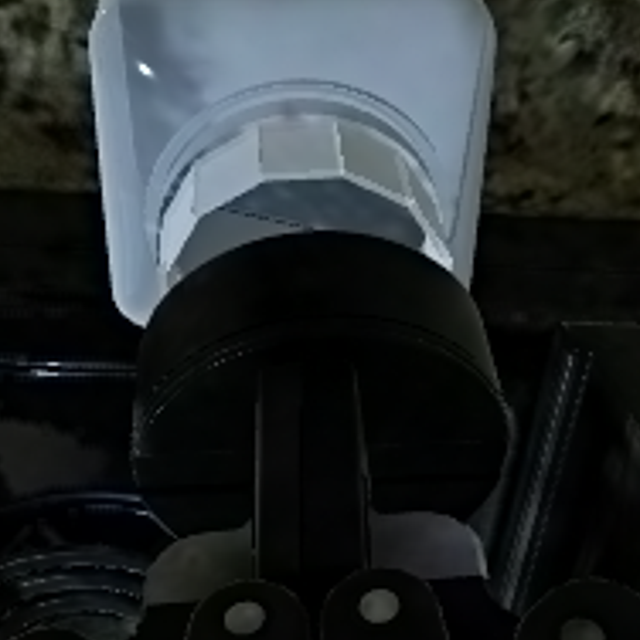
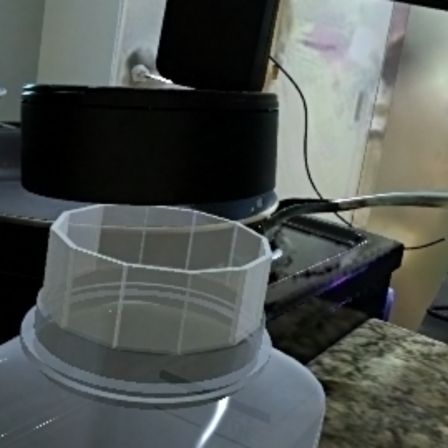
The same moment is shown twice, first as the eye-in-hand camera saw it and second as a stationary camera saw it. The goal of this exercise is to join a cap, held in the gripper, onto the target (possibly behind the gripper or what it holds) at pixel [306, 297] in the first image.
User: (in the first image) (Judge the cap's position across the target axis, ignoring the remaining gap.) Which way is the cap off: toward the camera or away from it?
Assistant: Away from the camera, 5 mm.
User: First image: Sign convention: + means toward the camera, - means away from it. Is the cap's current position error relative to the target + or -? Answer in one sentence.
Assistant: The error is -.
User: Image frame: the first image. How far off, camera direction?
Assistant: 5 mm too far from the camera.
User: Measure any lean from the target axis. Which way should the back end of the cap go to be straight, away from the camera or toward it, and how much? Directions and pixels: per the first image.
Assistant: Toward the camera, 8 degrees.
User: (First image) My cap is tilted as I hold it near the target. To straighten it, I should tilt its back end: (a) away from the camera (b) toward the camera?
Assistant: b
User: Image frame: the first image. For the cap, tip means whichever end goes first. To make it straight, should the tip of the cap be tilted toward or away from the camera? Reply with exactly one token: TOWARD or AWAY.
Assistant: AWAY
